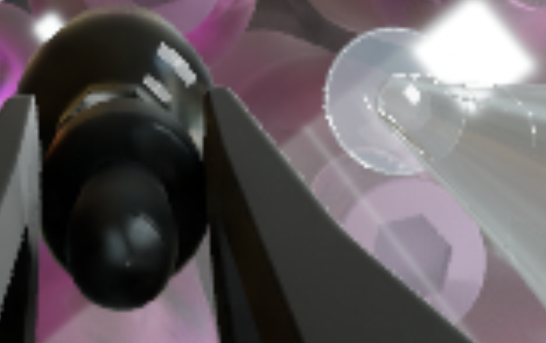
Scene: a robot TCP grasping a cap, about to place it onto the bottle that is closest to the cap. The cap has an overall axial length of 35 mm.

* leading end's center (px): [123, 178]
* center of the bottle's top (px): [113, 151]
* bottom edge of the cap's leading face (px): [123, 262]
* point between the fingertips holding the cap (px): [121, 129]
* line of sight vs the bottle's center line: 11 deg
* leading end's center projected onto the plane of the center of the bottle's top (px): [123, 175]
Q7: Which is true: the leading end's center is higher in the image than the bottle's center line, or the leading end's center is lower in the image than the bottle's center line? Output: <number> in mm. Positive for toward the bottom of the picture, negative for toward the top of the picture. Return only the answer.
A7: 3
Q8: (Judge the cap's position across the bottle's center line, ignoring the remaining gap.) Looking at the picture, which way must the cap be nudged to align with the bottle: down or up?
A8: Up
